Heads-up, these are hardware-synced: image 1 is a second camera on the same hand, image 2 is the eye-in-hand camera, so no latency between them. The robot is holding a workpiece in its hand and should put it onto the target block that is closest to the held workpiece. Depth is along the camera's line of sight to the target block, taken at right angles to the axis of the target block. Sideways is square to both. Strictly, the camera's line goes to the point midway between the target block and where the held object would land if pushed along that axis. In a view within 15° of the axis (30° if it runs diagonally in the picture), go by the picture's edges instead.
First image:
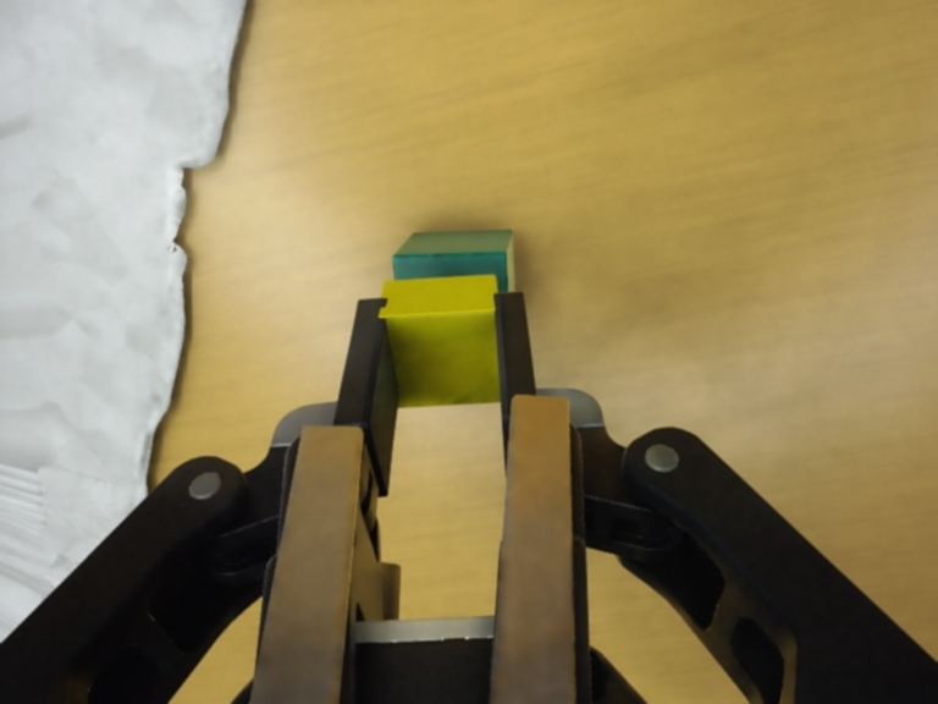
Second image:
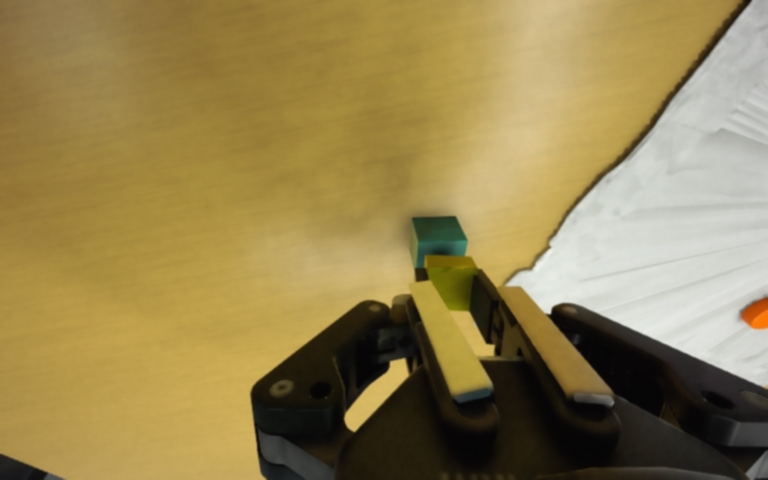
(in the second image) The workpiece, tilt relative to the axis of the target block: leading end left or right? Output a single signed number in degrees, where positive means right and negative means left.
+1
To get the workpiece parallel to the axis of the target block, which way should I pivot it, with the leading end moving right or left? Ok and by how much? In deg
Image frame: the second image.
1° left
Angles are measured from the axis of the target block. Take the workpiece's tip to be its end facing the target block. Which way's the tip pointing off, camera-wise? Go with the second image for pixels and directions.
Away from the camera.
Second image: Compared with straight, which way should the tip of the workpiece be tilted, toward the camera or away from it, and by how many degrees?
Toward the camera, 17°
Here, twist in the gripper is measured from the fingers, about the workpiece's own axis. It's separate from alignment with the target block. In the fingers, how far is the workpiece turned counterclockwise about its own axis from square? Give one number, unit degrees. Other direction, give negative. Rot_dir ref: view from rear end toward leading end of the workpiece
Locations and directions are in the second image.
-1
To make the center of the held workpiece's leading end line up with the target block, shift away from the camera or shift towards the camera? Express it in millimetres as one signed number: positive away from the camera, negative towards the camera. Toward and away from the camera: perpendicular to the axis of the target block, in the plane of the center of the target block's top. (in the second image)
-0.3
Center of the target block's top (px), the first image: [452, 306]
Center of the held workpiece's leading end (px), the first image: [443, 323]
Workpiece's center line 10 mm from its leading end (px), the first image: [443, 349]
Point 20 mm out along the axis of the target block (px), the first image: [439, 333]
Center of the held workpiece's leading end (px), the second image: [446, 276]
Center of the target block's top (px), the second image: [440, 259]
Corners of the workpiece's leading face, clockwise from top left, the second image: [425, 254], [471, 256], [466, 297], [422, 295]
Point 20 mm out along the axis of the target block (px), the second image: [448, 283]
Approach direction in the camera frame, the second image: [-0.07, -0.59, 0.80]
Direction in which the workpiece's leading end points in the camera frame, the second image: [0.04, -0.36, 0.93]
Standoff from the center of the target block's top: 14.2 mm
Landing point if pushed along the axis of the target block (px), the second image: [440, 260]
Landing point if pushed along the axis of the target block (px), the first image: [452, 304]
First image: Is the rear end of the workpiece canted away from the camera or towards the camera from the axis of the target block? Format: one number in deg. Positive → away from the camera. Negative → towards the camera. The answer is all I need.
+11
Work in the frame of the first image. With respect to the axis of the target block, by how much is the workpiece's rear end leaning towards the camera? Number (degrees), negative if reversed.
-11
